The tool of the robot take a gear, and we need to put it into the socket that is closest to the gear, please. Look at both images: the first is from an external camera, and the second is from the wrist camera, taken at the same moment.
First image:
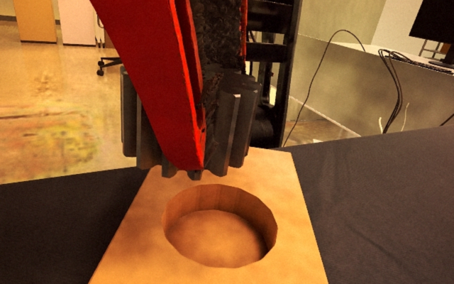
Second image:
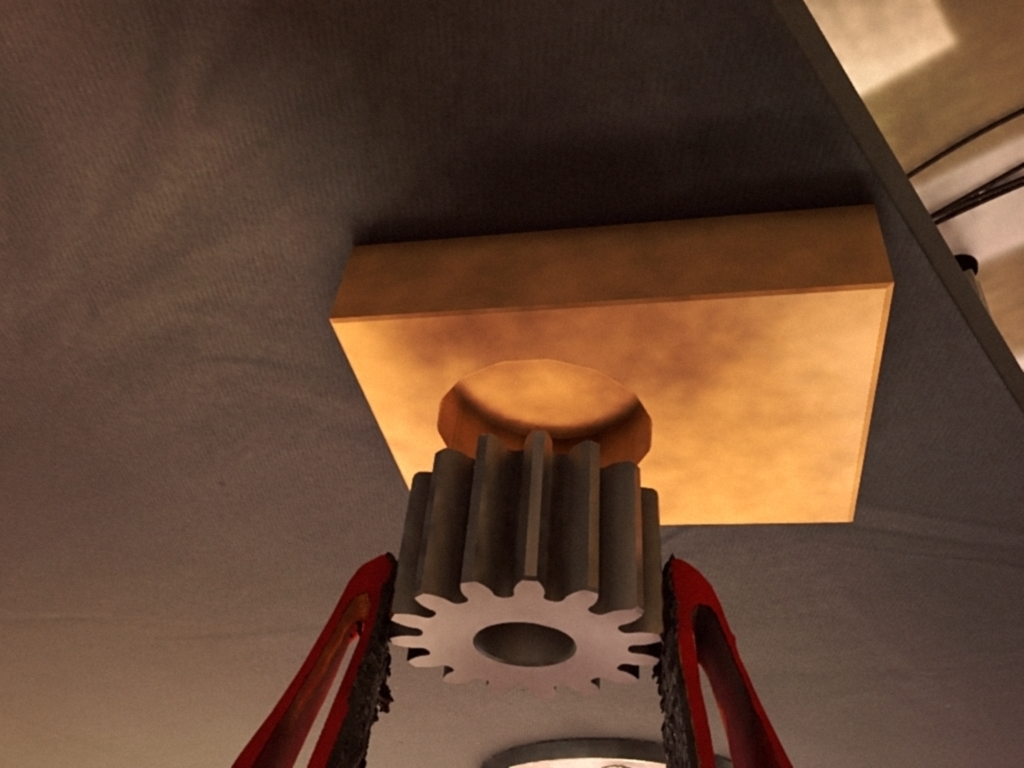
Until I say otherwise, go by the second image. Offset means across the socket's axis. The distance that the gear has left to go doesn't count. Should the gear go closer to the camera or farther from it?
Farther

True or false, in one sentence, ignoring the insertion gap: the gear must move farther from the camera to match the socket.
True, it must move farther from the camera.

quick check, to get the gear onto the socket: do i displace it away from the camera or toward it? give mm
away from the camera, 15.9 mm

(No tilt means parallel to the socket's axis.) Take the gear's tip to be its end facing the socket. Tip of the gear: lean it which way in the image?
Right

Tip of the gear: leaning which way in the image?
Left

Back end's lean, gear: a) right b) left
a
